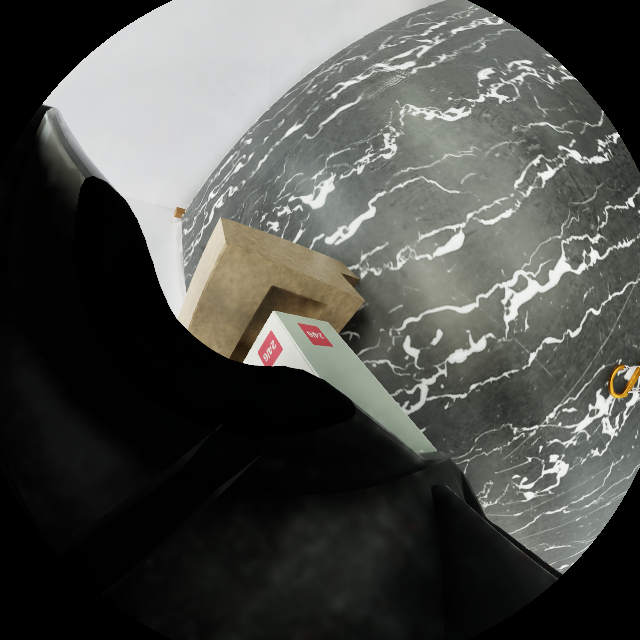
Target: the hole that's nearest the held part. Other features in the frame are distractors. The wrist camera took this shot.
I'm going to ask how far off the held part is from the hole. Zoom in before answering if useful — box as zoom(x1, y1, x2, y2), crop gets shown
zoom(180, 240, 380, 440)
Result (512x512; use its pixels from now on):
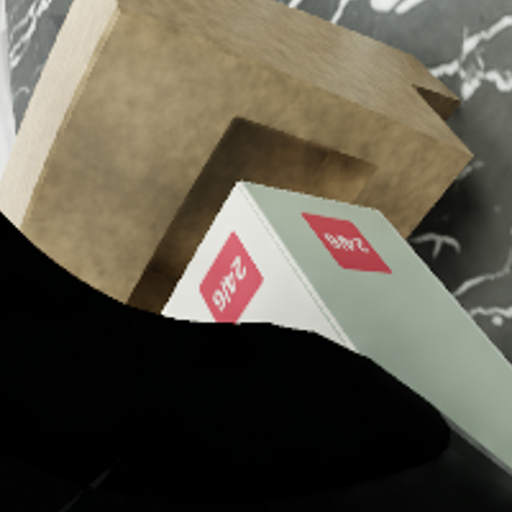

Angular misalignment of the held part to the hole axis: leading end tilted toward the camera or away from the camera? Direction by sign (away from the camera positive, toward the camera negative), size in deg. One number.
-2

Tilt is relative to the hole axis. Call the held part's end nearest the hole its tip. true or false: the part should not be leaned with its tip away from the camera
false

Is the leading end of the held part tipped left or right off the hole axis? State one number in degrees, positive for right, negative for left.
-7

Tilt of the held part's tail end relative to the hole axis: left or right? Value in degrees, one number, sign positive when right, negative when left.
7

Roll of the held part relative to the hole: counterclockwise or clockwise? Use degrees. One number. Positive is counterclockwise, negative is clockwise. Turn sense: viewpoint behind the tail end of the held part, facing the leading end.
-1
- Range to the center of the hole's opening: 12.9 cm

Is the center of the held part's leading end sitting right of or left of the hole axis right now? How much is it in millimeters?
Left, 4.2 mm
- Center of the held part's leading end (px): (245, 302)
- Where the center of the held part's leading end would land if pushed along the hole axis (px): (226, 251)
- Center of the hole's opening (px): (244, 243)
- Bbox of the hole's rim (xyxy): [119, 114, 379, 332]
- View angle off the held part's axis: 55°
